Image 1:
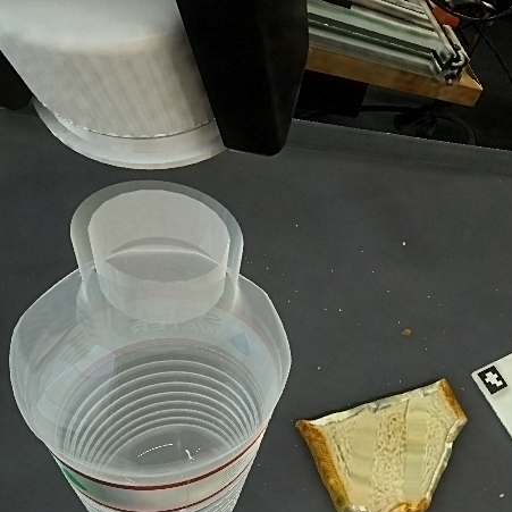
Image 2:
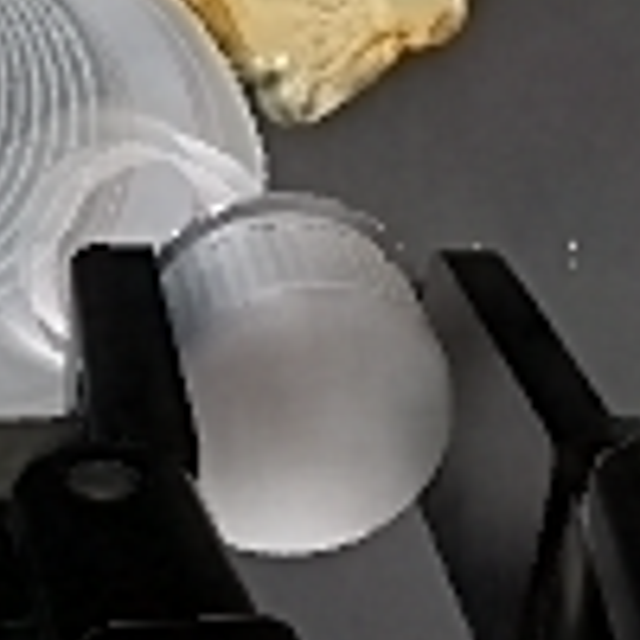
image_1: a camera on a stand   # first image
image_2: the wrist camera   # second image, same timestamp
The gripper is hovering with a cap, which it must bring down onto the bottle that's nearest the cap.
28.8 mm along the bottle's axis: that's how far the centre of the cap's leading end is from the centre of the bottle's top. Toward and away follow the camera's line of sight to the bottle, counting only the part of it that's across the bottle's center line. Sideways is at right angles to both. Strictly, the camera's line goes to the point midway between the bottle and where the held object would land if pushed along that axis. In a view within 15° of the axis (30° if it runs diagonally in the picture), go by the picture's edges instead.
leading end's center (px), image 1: [157, 90]
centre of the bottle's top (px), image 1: [163, 233]
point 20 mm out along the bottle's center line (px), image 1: [160, 143]
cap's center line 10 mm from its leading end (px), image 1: [124, 16]
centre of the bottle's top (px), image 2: [158, 269]
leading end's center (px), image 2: [272, 335]
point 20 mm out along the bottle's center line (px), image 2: [235, 311]
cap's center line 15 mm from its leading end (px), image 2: [301, 418]
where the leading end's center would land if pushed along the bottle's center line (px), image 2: [156, 271]
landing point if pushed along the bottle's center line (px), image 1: [162, 234]
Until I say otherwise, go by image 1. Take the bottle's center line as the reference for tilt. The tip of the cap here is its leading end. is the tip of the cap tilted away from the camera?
yes
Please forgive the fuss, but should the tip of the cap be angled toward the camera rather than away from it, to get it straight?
Yes
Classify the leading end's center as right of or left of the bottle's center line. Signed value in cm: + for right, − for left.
-0.02
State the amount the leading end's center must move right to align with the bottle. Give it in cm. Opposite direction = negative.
0.02
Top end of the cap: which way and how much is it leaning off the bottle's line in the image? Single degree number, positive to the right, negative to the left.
-17°
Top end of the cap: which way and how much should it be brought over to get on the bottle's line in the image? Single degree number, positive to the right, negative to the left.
17°
